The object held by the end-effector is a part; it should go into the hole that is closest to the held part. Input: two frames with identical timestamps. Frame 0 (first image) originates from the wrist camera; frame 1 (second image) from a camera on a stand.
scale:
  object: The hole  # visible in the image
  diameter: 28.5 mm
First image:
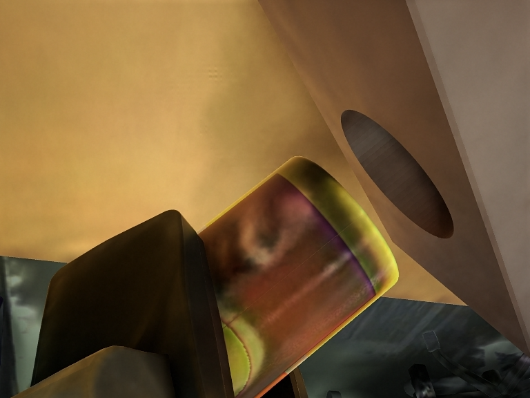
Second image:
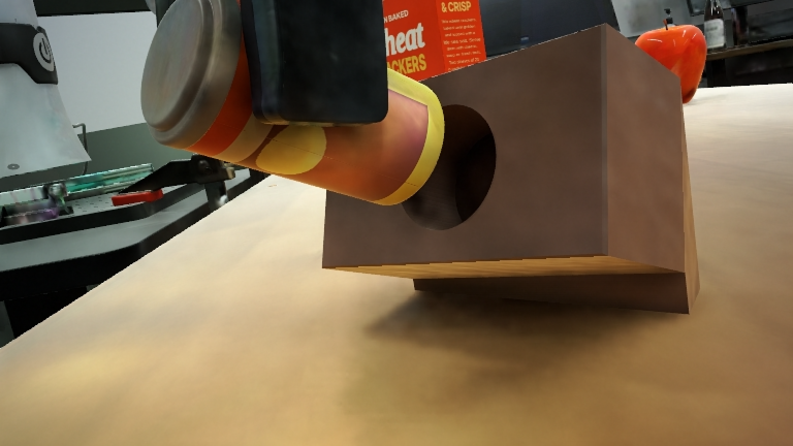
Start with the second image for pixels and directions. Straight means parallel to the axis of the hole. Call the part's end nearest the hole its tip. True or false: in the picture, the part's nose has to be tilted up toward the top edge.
True
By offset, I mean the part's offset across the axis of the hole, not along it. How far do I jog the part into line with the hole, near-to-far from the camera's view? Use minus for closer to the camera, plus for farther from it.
-3 mm
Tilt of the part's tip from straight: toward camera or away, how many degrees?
Toward, 4°
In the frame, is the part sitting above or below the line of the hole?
Above
